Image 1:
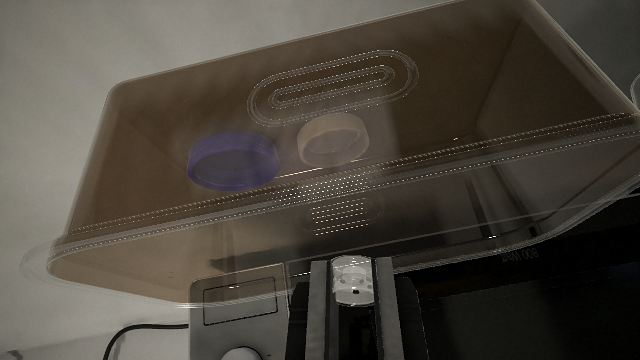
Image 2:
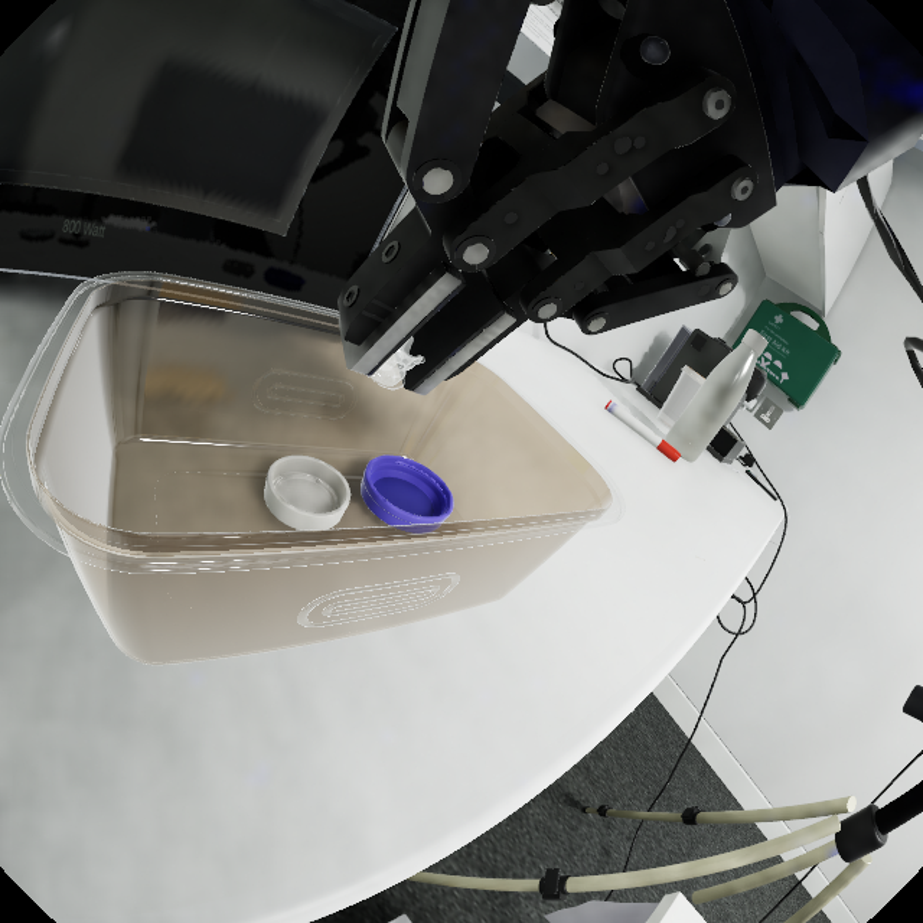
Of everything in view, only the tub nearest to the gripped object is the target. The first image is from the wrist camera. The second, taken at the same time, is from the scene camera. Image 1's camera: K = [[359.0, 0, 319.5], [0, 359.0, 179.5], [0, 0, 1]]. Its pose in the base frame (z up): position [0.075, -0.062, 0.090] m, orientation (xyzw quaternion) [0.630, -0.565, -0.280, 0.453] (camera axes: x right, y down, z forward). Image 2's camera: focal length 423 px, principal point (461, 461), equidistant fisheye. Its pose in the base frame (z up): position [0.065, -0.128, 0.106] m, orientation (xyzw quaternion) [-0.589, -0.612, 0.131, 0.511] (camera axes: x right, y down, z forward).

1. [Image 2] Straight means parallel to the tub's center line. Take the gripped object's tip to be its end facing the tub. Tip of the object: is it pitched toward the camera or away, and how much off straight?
Away, 5°

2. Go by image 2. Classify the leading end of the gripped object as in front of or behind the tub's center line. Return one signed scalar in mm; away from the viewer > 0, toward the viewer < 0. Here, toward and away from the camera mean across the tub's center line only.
4.1

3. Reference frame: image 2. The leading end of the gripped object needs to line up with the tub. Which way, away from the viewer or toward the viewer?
Toward
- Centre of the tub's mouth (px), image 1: (352, 253)
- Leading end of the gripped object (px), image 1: (354, 264)
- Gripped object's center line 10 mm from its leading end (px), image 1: (353, 292)
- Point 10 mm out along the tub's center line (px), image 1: (358, 282)
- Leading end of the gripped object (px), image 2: (375, 366)
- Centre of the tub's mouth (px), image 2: (375, 383)
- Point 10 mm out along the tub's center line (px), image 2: (390, 352)
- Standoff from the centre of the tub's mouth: 3.1 mm
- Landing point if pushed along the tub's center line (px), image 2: (370, 375)
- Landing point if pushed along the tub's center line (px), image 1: (352, 256)
